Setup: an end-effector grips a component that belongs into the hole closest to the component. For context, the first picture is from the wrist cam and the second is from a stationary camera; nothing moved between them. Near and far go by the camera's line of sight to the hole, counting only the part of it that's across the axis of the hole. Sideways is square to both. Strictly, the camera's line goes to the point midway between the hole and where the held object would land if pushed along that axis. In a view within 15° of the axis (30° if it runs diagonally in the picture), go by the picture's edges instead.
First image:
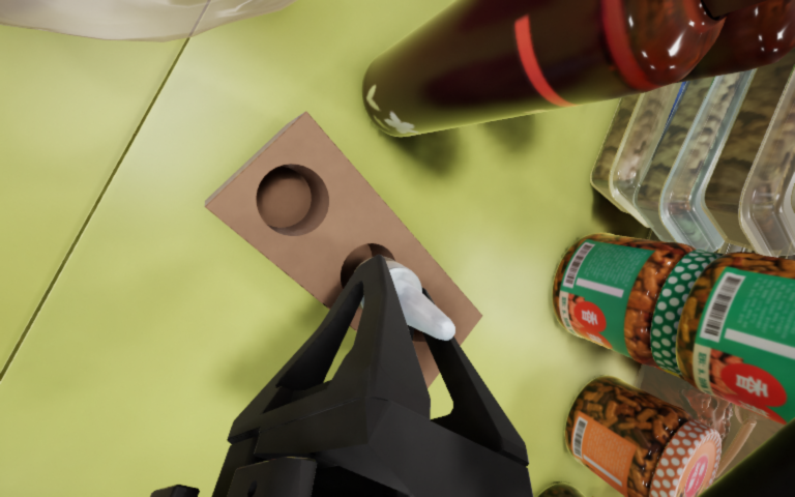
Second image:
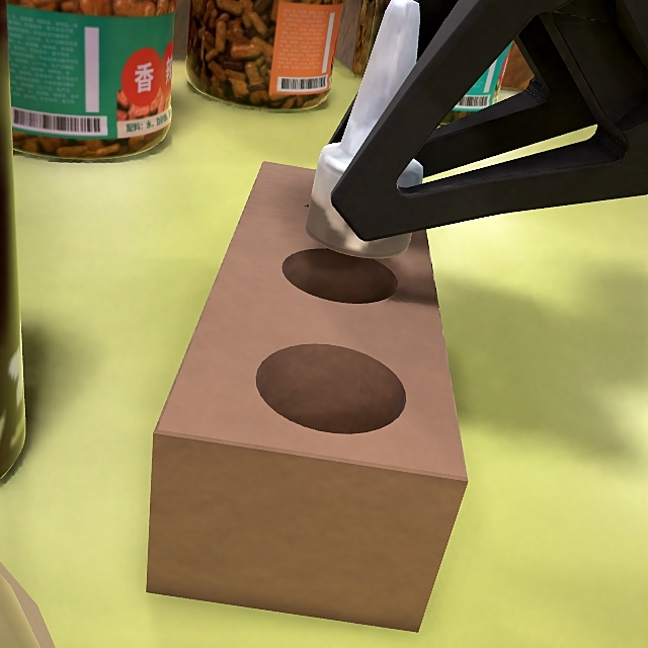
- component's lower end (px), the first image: [376, 283]
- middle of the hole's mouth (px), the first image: [369, 273]
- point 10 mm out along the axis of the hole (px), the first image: [378, 278]
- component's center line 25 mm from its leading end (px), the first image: [401, 300]
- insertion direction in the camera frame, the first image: [-0.48, -0.18, 0.86]
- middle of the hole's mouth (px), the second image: [340, 274]
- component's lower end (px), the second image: [356, 236]
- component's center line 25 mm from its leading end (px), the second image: [376, 144]
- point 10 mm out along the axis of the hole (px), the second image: [346, 240]
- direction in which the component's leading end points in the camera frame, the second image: [-0.17, 0.86, 0.49]
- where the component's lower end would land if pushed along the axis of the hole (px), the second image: [349, 275]
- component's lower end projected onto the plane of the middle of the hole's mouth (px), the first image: [366, 277]
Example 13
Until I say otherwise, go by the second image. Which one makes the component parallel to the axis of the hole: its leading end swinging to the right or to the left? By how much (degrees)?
right, 1°
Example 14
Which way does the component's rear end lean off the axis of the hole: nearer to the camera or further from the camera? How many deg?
further, 1°
